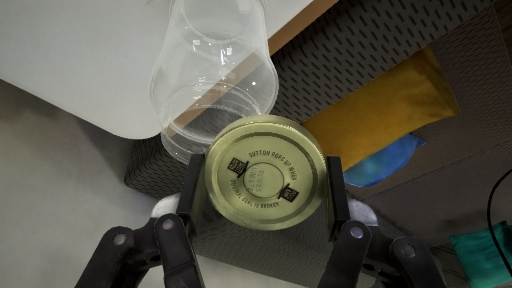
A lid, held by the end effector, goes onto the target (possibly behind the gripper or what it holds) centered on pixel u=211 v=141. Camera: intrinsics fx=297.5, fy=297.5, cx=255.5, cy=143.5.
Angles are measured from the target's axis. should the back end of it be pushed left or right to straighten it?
right
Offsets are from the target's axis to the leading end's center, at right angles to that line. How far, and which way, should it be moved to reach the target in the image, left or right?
30.6 mm left
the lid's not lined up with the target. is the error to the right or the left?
to the right
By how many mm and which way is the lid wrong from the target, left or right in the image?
30.6 mm right
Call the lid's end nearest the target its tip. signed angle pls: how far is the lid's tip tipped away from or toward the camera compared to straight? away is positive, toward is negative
+26°
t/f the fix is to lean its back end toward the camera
false
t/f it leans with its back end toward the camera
true
